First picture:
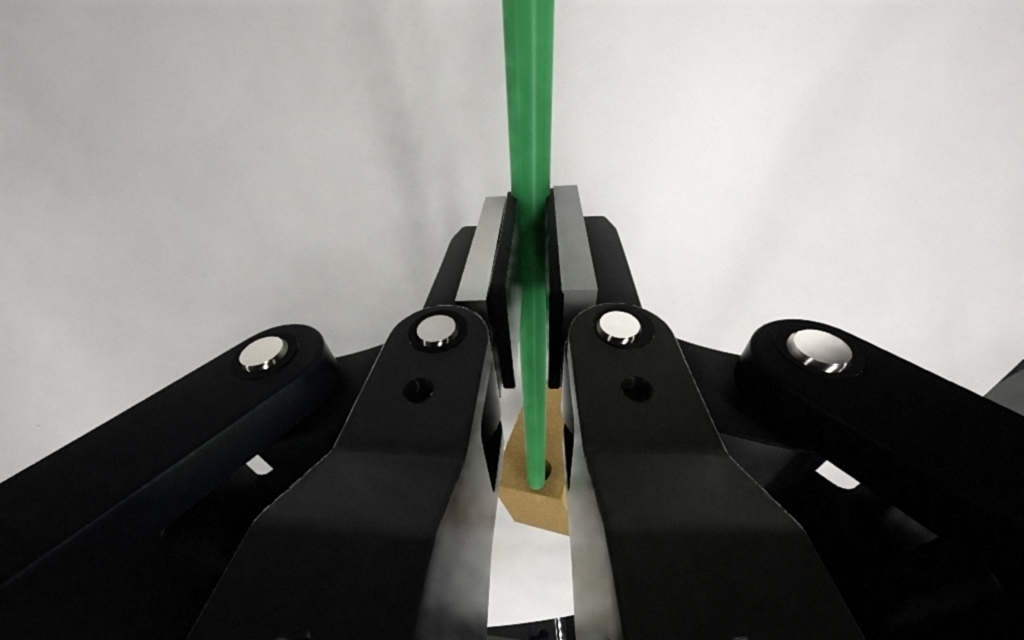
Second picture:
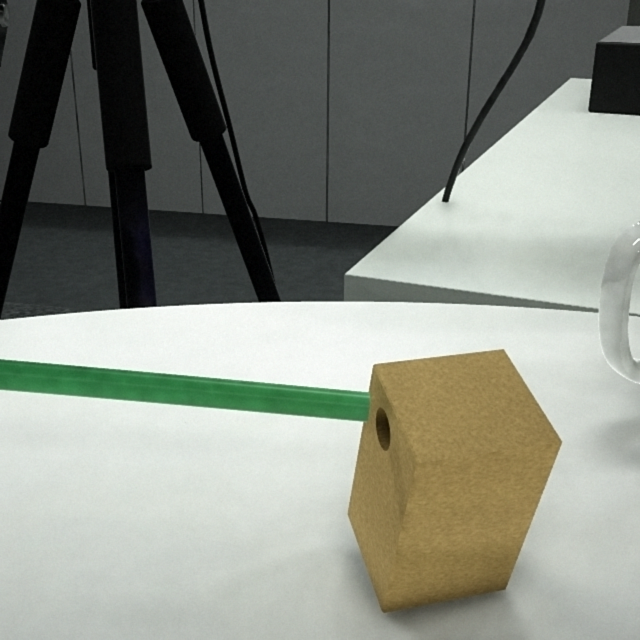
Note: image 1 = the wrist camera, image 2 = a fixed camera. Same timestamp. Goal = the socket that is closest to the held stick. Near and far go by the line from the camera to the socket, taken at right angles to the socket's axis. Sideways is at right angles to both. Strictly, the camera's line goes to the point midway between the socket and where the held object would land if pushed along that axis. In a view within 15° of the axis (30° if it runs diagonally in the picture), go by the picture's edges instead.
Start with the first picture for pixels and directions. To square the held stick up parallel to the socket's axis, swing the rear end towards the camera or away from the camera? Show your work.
Leading end at (536, 480)
50 mm back along its center line: (535, 419)
If it were straight, that would be at (500, 411)
The difference has a component of 20.1 px towards the camera
At about 2.07 px/mm, that's 20.1 / 2.07 = 9.7 mm
Its rear end leans asin(9.7 / 50) = 11° that way, so its leading end points away from the camera
Answer: Away
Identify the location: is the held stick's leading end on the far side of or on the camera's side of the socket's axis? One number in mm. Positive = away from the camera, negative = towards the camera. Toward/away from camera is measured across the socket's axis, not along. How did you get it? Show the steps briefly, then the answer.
The first picture: leading end at (536, 480), socket at (539, 470)
The second picture: leading end at (368, 407), socket at (382, 429)
Let g be the gap along the axis, d the offset away from the first picture's camera, and s the offset to the right in the first picture
s ≈ -3.5 mm
In the first picture it looks -3.0 mm out along the axis: 0.56 g + 0.83 d + 0.01 s = -3.0
In the second picture it looks 3.1 mm out along the axis: 0.95 g + 0.03 d + 0.31 s = 3.1
Solving: g = 4.6 mm, d = -6.7 mm
Answer: -6.7
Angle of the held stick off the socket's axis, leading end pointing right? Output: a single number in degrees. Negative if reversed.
-11
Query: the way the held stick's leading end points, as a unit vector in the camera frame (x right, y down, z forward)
[0.05, 0.74, 0.67]
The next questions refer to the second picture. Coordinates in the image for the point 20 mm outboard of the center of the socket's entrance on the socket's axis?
(311, 438)
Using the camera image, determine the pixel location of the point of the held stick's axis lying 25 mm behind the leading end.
(274, 399)
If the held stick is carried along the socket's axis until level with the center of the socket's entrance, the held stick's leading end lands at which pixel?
(384, 405)
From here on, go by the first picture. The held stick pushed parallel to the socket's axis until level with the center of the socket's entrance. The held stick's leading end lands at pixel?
(538, 485)
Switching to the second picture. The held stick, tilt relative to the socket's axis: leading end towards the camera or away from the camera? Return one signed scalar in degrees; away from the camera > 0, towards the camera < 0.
-11
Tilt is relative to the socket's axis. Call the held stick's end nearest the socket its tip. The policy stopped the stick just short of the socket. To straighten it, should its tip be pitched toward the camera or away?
Its tip should be pitched away from the camera.
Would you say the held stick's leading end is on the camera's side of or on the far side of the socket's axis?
Camera's side
